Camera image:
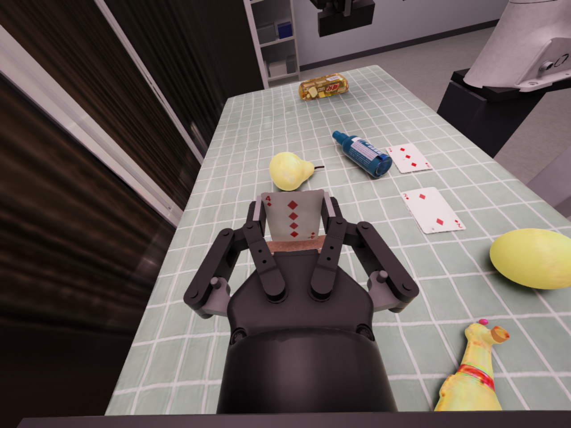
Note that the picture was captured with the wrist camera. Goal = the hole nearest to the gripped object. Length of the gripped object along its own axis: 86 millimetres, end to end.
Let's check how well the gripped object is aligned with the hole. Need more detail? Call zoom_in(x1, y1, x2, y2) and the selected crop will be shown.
zoom_in(250, 160, 350, 260)
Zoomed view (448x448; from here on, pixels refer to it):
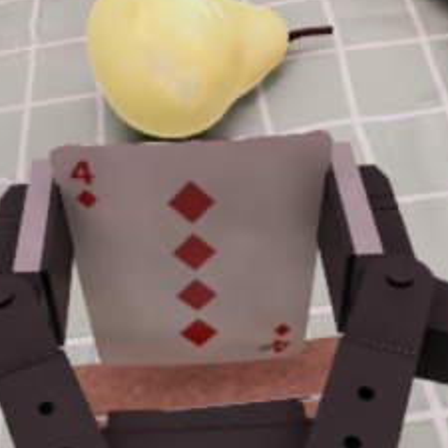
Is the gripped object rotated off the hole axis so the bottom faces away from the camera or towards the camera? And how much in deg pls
away, 2°
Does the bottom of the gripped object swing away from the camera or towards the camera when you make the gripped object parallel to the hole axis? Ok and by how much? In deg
towards, 2°
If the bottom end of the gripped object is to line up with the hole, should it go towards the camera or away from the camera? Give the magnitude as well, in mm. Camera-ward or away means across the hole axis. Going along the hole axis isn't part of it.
towards, 7.1 mm
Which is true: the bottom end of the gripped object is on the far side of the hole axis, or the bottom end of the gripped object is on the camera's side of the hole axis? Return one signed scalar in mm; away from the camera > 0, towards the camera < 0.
7.1
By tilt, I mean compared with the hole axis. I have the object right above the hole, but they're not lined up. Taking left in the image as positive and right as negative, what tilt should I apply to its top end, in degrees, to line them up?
6°
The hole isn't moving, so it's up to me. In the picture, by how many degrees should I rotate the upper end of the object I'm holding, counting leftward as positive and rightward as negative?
6°
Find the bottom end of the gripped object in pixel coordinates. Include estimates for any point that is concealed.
(201, 361)
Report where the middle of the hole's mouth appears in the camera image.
(209, 411)
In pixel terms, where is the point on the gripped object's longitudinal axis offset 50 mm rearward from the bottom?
(195, 252)
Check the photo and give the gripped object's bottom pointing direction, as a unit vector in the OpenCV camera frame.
[0.07, 0.61, 0.79]
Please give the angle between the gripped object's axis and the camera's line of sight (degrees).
30°
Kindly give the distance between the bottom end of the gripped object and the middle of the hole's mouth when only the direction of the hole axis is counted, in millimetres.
15.6 mm
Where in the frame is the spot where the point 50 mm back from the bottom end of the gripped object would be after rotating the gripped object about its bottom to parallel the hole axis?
(170, 252)
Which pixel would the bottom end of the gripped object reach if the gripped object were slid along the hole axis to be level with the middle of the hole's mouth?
(209, 388)
